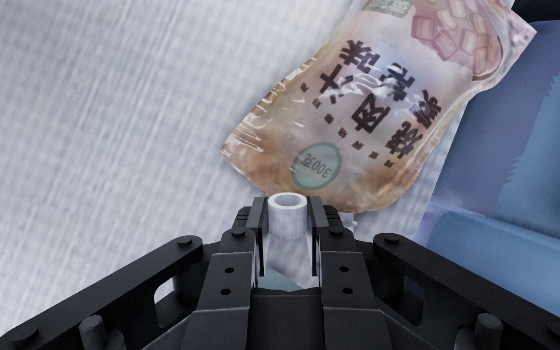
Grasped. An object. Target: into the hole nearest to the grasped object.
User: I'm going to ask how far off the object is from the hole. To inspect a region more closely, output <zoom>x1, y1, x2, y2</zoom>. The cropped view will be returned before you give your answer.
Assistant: <zoom>190, 150, 350, 310</zoom>
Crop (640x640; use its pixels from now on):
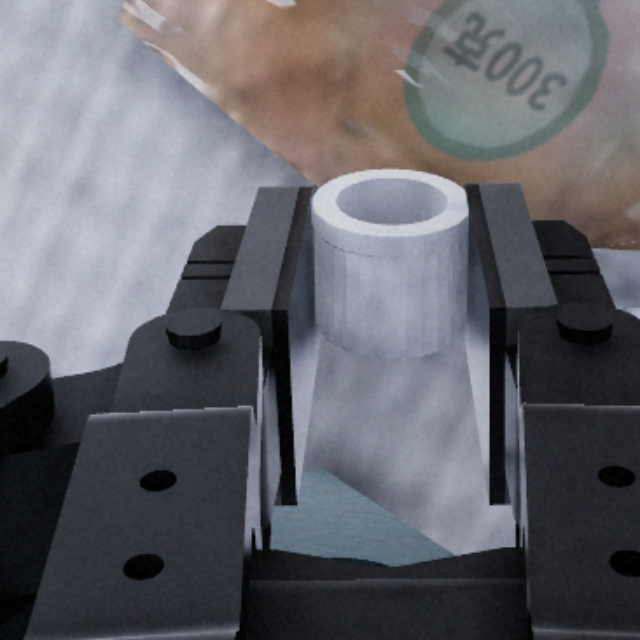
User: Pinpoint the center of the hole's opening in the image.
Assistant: (333, 586)
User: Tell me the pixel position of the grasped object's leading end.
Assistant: (390, 321)
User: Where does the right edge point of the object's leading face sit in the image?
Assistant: (466, 321)
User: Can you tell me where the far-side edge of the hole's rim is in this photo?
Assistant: (335, 557)
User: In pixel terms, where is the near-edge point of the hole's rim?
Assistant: (331, 620)
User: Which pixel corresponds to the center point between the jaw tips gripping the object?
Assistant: (391, 280)
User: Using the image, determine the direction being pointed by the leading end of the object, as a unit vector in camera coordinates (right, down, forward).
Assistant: [0.00, 0.94, 0.35]
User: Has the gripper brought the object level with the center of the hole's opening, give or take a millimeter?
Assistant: No
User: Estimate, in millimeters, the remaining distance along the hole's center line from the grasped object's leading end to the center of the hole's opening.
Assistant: 33.3 mm
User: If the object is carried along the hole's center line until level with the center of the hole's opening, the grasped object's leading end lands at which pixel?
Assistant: (389, 588)
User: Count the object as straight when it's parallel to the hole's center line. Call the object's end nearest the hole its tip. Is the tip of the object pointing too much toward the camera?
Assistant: No
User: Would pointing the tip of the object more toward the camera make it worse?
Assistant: No
